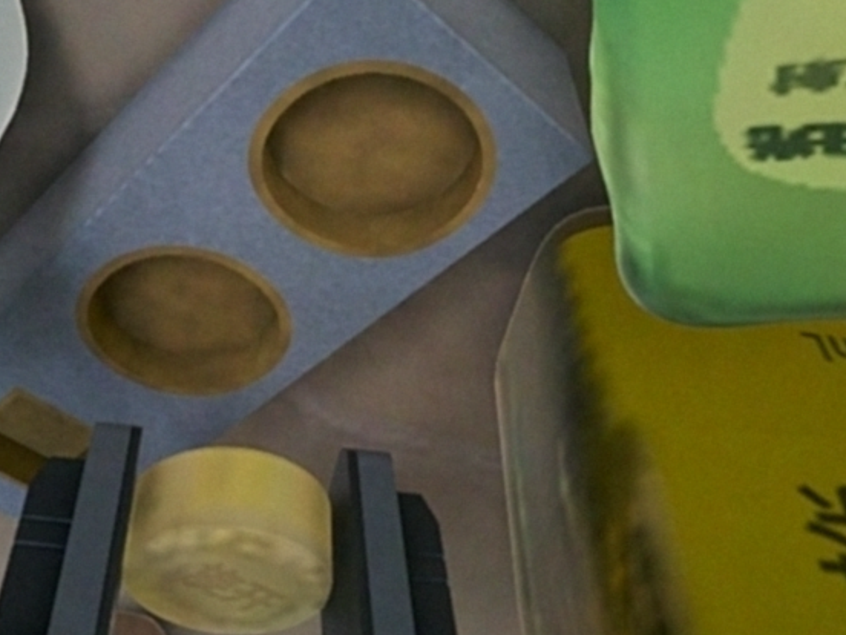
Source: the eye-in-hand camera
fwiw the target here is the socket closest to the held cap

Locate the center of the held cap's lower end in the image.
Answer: [230, 501]

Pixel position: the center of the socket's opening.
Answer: [183, 325]

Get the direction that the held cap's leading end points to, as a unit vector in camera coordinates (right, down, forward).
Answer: [0.02, -0.69, 0.72]

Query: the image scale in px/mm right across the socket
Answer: 5.8

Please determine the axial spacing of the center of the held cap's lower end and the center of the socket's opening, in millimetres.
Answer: 35.4

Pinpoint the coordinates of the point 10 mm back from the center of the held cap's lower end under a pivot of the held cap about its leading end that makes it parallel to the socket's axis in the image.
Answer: [224, 560]

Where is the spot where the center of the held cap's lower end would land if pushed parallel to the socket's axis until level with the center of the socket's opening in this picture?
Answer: [248, 333]

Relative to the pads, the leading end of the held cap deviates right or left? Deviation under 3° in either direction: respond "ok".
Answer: ok

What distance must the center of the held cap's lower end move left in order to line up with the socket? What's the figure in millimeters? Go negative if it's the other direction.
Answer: 11.3

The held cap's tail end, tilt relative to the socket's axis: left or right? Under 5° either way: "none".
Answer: none

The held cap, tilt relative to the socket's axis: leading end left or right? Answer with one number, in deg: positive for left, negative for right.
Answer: 1

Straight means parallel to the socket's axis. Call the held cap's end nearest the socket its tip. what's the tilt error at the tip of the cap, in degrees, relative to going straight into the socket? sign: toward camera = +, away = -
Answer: +2°

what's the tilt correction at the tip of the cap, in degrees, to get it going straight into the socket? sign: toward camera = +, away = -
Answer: -2°
